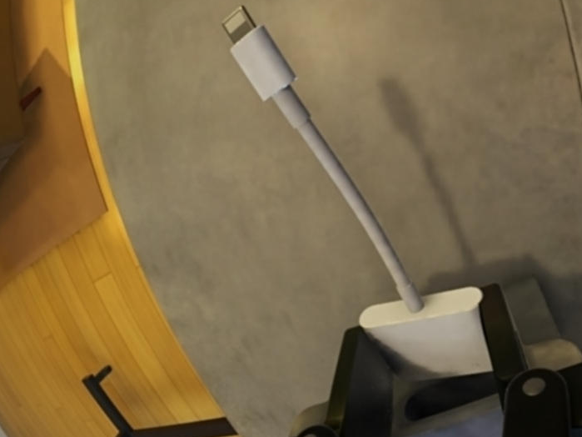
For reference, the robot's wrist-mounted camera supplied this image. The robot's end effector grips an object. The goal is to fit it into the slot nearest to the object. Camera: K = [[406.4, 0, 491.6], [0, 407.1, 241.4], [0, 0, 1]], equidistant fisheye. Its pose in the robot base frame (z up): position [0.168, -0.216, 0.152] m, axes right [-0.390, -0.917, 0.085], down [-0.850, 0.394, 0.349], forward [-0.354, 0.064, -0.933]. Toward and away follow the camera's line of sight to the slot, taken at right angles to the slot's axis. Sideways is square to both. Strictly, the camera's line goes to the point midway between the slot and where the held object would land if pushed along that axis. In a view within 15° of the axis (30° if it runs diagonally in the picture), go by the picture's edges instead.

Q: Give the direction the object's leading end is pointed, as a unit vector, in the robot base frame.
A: [-0.97, 0.09, -0.24]

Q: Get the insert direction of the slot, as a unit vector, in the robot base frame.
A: [-1.00, 0.00, 0.00]

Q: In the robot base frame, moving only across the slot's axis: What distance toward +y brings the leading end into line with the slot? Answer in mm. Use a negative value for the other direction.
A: -1.9

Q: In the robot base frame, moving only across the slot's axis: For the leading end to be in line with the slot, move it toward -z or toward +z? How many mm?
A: +z, 7.1 mm

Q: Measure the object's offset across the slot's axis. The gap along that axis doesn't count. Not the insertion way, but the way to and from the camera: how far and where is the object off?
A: 7.4 mm too far from the camera

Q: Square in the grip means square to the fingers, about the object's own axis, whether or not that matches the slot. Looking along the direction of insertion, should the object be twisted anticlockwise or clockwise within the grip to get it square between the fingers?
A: anticlockwise

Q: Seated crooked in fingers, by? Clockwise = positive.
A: +11°

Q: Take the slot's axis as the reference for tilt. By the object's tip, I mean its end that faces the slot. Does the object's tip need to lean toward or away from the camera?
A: It needs to lean toward the camera.

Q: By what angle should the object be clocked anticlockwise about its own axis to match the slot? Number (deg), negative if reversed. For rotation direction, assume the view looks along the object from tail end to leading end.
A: 11

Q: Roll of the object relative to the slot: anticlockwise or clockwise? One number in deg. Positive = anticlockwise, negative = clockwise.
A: -11
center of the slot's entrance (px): [463, 390]
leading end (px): [450, 367]
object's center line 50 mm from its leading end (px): [380, 245]
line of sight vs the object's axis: 42°
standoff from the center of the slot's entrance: 4.9 mm
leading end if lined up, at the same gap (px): [456, 379]
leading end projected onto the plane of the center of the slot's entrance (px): [457, 377]
